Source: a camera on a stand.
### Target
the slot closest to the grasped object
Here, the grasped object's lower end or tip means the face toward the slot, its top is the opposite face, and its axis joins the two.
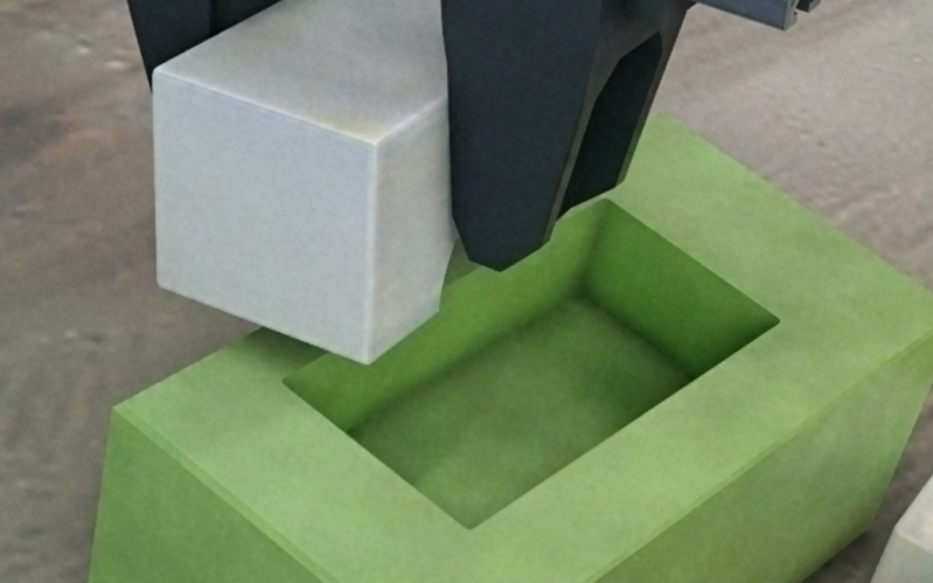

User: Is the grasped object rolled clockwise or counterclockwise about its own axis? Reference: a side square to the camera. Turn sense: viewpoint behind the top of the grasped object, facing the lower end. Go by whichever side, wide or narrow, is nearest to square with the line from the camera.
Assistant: Clockwise
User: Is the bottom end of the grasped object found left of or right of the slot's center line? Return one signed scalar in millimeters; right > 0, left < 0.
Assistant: -20.8
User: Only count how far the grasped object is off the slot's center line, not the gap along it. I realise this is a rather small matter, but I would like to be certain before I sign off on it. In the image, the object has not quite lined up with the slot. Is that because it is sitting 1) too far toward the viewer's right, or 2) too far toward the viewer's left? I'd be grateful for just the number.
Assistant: 2
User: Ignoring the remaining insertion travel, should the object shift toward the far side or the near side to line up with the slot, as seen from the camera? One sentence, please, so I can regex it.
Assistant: It should shift toward the near side.
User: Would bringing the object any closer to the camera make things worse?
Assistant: No
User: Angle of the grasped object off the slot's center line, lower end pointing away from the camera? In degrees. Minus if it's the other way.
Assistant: -8
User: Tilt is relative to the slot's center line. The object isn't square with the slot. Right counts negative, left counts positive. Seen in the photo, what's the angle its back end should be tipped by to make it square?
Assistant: -9°
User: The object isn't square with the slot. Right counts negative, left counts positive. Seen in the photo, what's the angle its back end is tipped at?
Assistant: 9°
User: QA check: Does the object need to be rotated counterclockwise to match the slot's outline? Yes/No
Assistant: No
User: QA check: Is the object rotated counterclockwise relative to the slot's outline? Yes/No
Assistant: Yes
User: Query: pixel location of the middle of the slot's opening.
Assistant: x=543, y=349
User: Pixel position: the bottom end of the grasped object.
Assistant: x=403, y=227
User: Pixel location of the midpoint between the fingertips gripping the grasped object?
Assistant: x=384, y=171
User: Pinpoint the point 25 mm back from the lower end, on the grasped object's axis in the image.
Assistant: x=411, y=44
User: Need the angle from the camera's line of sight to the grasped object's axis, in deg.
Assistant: 61°
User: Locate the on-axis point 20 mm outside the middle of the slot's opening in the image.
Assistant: x=578, y=225
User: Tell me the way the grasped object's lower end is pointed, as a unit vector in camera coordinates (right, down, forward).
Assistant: [-0.08, 0.85, 0.52]
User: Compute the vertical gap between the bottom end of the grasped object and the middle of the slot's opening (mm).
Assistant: 6.1 mm
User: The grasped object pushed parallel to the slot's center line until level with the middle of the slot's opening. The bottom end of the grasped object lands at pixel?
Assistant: x=394, y=264
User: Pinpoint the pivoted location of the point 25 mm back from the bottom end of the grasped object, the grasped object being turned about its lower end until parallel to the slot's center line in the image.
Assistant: x=440, y=65
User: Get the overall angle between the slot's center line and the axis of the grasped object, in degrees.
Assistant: 13°
